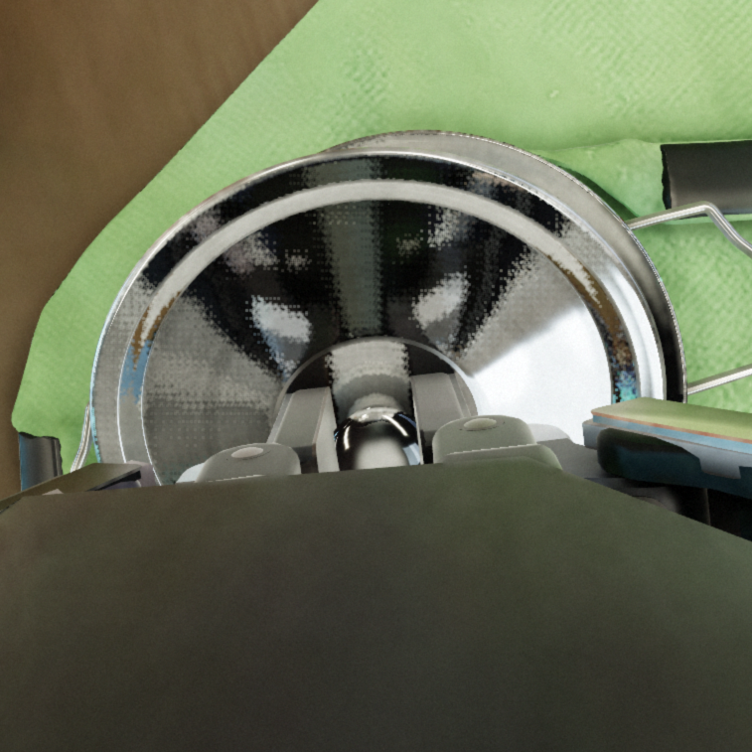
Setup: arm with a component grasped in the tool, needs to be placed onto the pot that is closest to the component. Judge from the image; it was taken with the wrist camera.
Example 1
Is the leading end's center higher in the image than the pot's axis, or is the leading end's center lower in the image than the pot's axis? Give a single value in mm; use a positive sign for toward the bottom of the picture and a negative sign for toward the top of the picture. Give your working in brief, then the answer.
Leading end at (376, 418), pot at (425, 390)
Gap along the axis ≈ 19.6 mm
Pushed straight on, it lands at (372, 401)
Its miss has a component of 11.6 px toward the bottom of the picture
Scale that way ≈ 5.25 px/mm
Offset = 11.6 / 5.25 = 2.2 mm
=> 2.2

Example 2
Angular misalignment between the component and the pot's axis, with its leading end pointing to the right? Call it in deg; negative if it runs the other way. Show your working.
Leading end at (376, 418)
10 mm back along its center line: (379, 451)
If it were straight, that would be at (378, 428)
The difference has a component of 1.4 px to the right
At about 6.2 px/mm, that's 1.4 / 6.2 = 0.2 mm
Its back end leans asin(0.2 / 10) = 1° that way, so its leading end points to the left
=> -1

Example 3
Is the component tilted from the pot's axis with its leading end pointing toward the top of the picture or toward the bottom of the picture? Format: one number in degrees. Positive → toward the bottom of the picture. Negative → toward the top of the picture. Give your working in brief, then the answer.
Leading end at (376, 418)
10 mm back along its center line: (379, 451)
If it were straight, that would be at (378, 428)
The difference has a component of 24.2 px toward the bottom of the picture
At about 6.2 px/mm, that's 24.2 / 6.2 = 3.9 mm
Its back end leans asin(3.9 / 10) = 23° that way, so its leading end points toward the top of the picture
=> -23
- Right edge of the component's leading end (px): (660, 415)
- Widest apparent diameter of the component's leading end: 572 px
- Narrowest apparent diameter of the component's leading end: 490 px
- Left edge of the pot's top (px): (163, 389)
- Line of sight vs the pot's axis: 9°
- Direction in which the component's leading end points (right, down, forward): [0.00, -0.38, 0.92]
